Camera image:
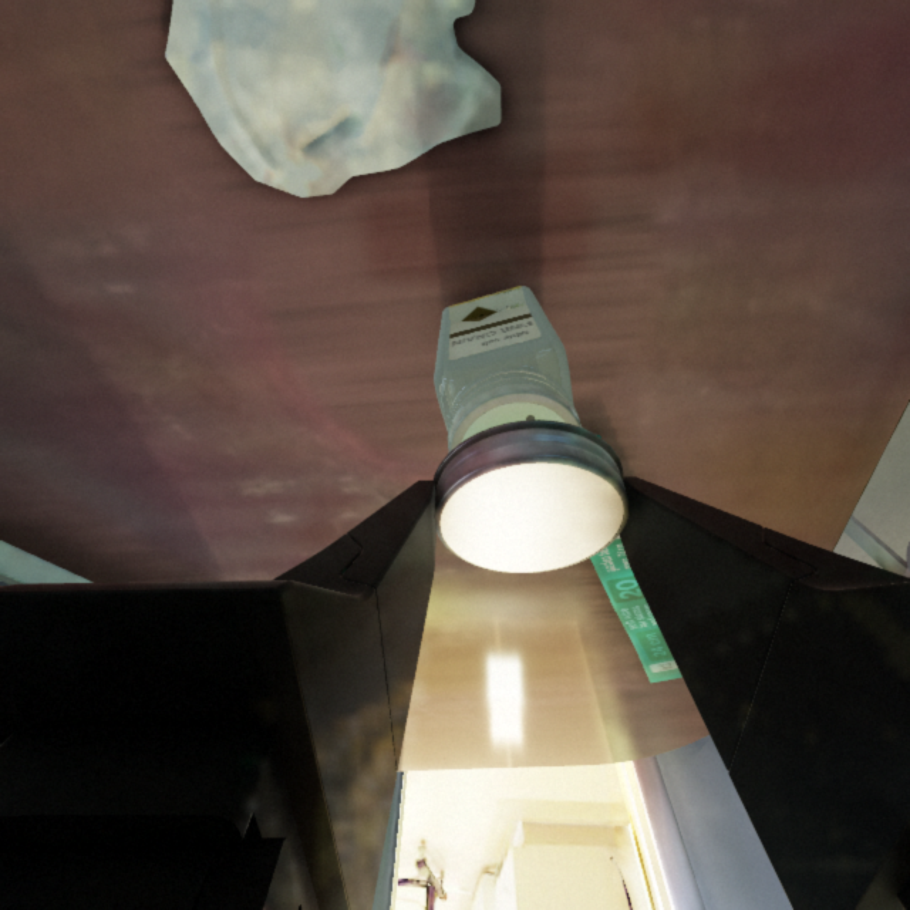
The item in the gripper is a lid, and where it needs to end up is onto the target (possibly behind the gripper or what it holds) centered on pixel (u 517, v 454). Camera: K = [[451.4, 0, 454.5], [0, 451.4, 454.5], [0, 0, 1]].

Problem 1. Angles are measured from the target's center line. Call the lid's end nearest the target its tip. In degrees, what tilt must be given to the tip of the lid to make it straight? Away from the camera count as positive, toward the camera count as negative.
+12°
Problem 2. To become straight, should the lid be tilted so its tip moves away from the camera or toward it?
It should be tilted so its tip moves away from the camera.
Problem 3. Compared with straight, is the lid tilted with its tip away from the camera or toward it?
It's tilted with its tip toward the camera.
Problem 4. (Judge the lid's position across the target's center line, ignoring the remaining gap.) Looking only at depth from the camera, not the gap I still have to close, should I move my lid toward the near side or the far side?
Toward the far side.
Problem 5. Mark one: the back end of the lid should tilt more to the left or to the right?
right
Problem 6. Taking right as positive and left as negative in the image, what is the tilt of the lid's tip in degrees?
3°
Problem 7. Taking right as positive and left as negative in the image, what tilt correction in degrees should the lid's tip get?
-3°
